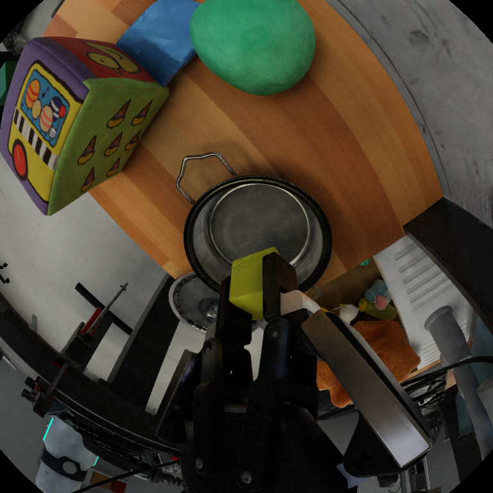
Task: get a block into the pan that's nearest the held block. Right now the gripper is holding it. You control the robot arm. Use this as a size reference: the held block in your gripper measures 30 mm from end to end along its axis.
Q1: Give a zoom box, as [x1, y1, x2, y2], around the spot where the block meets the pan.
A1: [160, 130, 460, 430]
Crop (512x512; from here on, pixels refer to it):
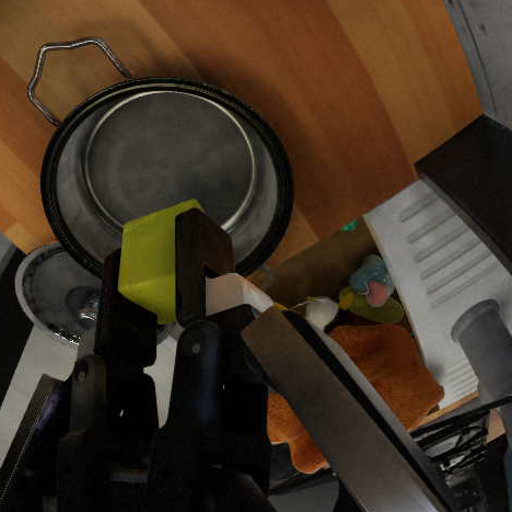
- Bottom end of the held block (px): [176, 232]
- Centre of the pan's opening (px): [164, 207]
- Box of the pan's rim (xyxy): [44, 83, 289, 295]
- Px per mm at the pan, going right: 2.6
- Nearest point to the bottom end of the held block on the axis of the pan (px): [163, 217]
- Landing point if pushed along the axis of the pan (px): [177, 221]
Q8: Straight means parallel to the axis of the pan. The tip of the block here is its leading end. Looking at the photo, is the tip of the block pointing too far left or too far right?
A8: It's pointing too far left.
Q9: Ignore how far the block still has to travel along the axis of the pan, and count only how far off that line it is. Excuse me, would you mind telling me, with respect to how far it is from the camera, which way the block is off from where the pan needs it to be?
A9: Too far from the camera
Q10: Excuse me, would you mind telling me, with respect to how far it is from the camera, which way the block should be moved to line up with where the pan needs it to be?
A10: Nearer the camera
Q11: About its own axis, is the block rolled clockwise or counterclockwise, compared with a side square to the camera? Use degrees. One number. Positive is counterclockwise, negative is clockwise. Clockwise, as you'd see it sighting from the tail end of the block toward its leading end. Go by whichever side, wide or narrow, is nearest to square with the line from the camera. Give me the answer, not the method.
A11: 26
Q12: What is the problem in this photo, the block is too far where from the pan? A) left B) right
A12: B
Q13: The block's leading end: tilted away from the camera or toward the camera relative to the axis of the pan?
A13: Toward
